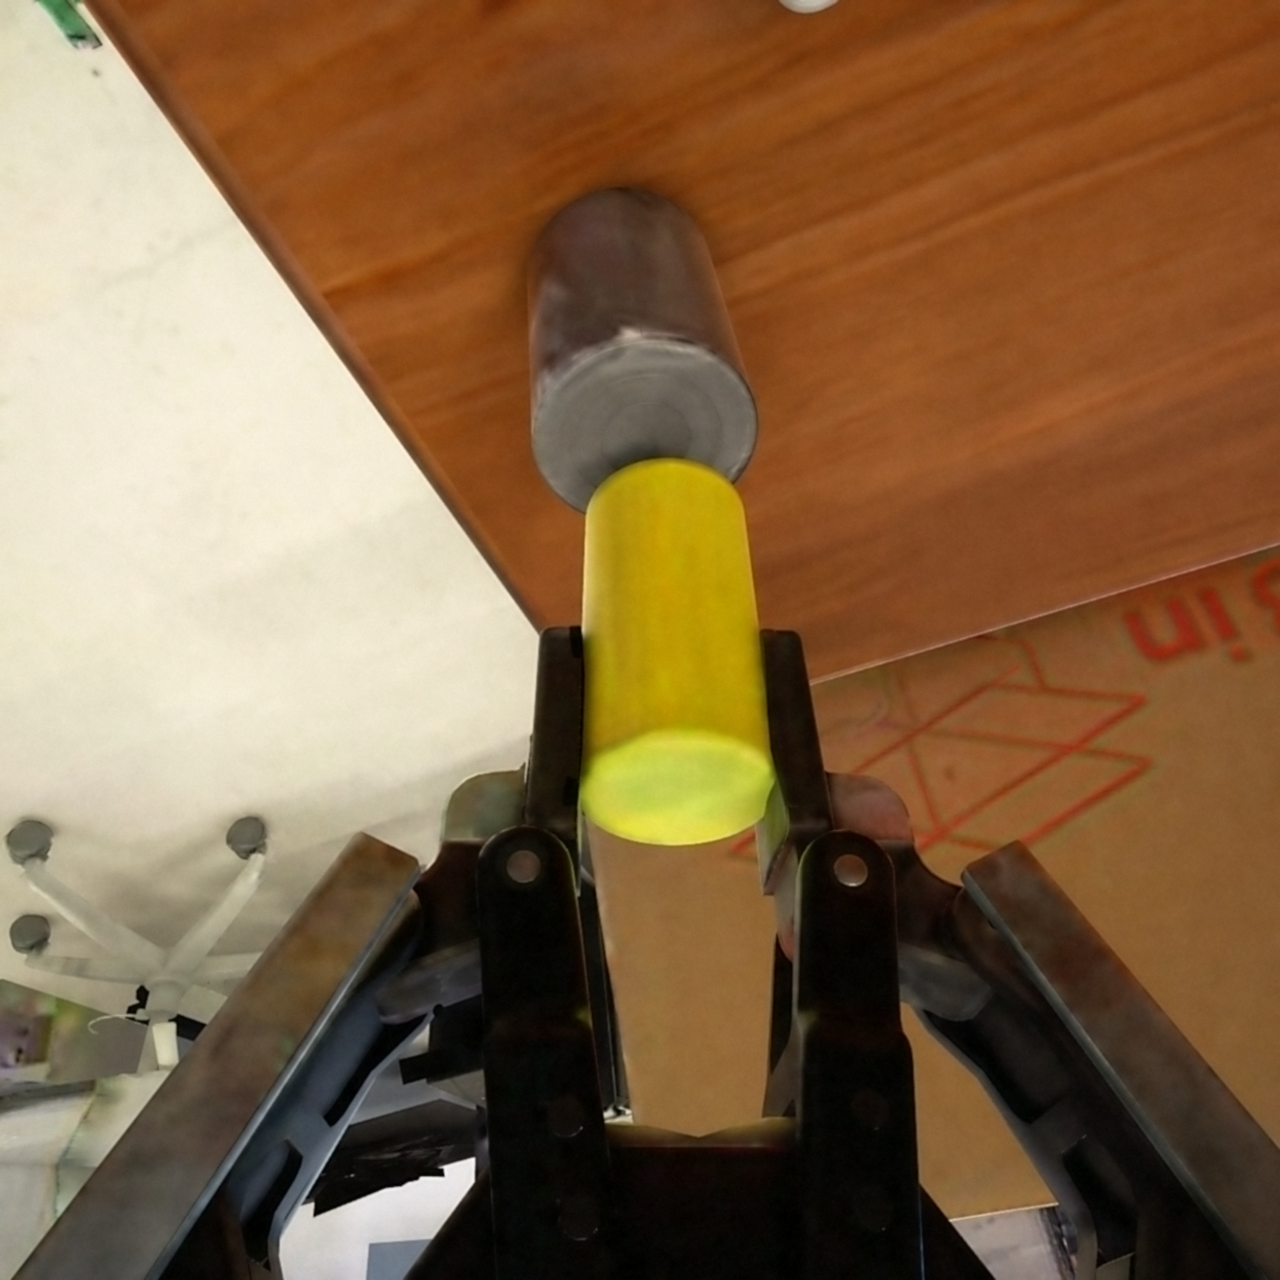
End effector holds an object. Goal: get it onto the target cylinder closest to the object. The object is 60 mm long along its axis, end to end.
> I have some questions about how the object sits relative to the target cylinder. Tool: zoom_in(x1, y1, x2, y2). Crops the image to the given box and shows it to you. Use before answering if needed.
zoom_in(290, 250, 1010, 970)
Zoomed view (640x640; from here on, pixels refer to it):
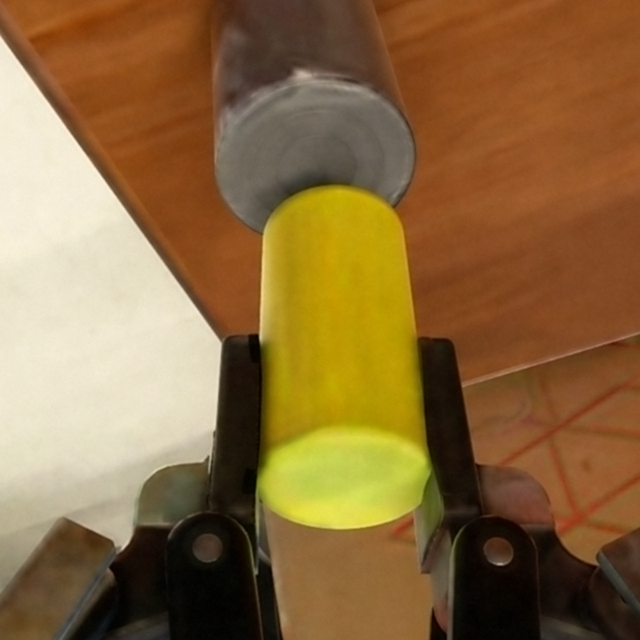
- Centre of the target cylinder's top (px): (316,170)
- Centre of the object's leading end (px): (333,238)
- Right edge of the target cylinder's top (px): (417,152)
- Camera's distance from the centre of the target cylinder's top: 18.1 cm
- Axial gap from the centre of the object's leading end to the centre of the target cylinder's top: 12 mm
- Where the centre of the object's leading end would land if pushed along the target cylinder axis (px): (327,202)
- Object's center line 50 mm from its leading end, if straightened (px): (365,430)
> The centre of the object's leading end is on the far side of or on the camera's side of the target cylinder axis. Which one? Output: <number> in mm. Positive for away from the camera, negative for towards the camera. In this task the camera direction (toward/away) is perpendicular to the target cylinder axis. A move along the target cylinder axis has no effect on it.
9
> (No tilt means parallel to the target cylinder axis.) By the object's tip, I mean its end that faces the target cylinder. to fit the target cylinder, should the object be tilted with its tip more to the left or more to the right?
left
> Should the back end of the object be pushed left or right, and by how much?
Right, 5°
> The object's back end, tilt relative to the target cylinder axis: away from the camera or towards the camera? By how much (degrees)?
0°
